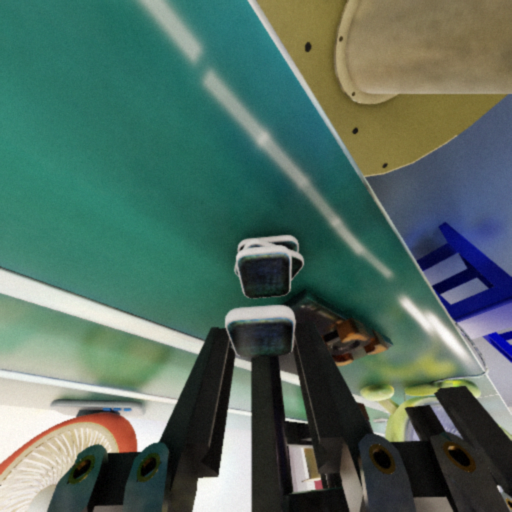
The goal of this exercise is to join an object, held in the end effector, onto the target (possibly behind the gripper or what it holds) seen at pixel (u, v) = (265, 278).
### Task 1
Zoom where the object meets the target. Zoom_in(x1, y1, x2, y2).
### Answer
zoom_in(190, 230, 320, 360)
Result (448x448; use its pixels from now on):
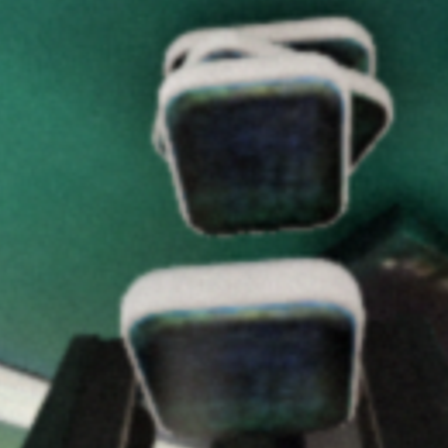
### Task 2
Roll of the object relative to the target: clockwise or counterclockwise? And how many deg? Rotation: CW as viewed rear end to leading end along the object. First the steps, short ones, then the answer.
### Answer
Across its leading end, its midline runs from (161, 328) to (332, 317)
Matched to the target, that would run from (161, 329) to (332, 316)
So it's rolled about 1° clockwise
So: Clockwise, 1°
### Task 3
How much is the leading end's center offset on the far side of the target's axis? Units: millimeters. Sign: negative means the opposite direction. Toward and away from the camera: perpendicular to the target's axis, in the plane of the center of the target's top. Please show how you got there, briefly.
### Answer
Leading end at (246, 322), target at (260, 166)
Gap along the axis ≈ 30.6 mm
Pushed straight on, it lands at (239, 190)
Its miss has a component of 23.4 px to the far side
Scale that way ≈ 3.15 px/mm
Offset = 23.4 / 3.15 = 7.4 mm
So: +7.4
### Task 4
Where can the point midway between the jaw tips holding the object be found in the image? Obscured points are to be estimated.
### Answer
(250, 376)
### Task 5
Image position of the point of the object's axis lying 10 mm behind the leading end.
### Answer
(248, 377)
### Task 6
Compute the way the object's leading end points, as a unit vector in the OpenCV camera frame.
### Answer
[-0.02, -0.65, 0.76]
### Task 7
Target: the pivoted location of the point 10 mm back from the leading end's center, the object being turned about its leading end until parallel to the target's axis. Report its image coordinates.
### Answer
(249, 378)
